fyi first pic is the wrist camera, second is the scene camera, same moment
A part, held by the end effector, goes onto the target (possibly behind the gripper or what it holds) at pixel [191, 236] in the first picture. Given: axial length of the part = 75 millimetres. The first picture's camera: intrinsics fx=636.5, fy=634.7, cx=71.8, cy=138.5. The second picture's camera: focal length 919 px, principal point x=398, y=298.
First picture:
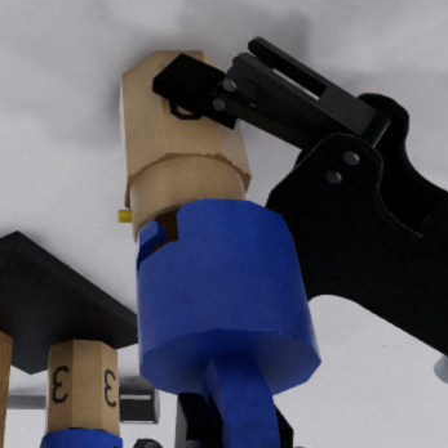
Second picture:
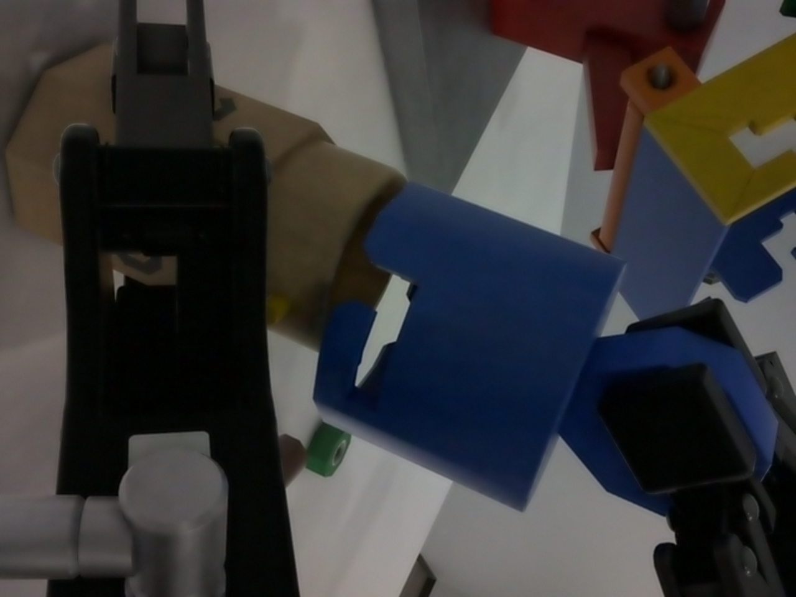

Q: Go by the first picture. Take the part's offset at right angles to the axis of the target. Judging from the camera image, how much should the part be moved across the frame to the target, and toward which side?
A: 6.0 mm toward the left
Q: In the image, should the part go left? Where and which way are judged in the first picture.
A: Yes
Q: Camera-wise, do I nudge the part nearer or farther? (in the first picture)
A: farther
